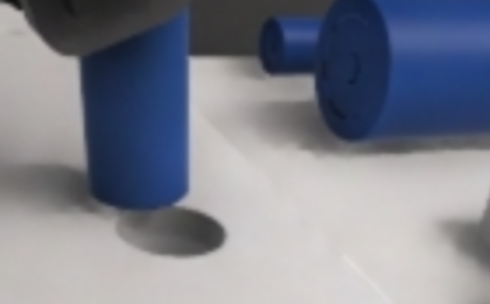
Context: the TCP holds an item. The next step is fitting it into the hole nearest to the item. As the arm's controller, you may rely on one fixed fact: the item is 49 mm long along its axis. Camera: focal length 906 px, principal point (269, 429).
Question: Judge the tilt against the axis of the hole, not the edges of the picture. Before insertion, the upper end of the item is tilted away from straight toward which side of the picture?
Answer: Left
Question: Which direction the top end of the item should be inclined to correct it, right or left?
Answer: It should be inclined to the right.
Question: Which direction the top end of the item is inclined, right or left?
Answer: It is inclined to the left.
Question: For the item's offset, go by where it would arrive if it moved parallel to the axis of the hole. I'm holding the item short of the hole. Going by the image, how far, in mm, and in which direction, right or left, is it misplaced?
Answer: 5.4 mm, left
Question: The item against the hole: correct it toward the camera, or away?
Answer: toward the camera
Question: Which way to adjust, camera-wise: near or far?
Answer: Near.
